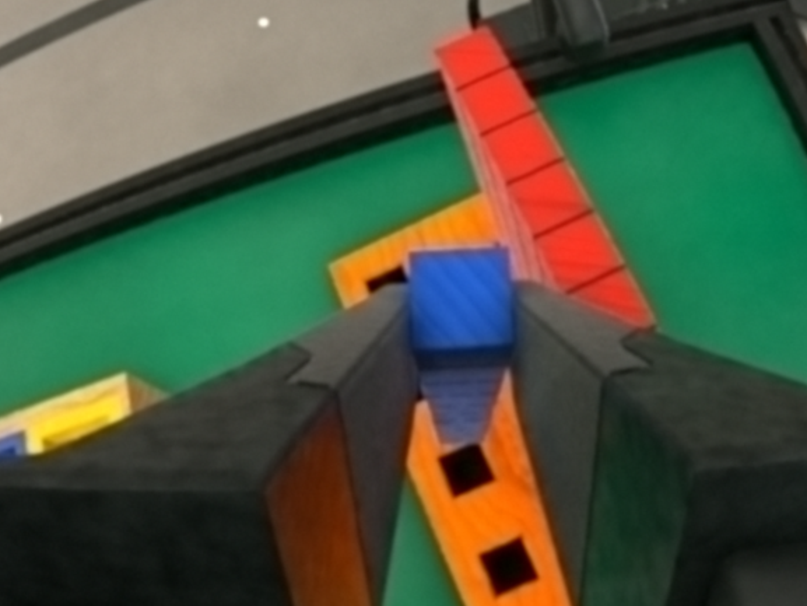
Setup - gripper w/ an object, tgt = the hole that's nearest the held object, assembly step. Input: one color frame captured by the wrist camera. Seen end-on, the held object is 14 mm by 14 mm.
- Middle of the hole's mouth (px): [465, 468]
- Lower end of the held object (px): [460, 421]
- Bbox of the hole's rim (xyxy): [434, 436, 497, 500]
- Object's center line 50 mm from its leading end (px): [460, 396]
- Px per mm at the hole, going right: 2.9
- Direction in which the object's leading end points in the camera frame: [-0.01, 0.26, 0.96]

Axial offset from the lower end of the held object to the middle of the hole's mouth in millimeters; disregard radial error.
Can't tell exactly from nearly end-on: about 22 to 51 mm. A side view would help.
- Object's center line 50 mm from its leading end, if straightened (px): [423, 379]
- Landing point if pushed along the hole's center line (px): [477, 440]
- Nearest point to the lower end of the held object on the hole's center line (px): [447, 452]

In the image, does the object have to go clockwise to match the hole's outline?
No.

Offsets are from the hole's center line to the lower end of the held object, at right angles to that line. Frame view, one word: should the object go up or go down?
down

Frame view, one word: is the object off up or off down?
up

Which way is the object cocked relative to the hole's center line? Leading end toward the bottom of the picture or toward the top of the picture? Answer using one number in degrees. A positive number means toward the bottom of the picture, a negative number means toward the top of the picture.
-5

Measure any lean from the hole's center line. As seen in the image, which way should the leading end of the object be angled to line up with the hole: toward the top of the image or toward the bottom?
bottom
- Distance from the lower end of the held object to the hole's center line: 10 mm
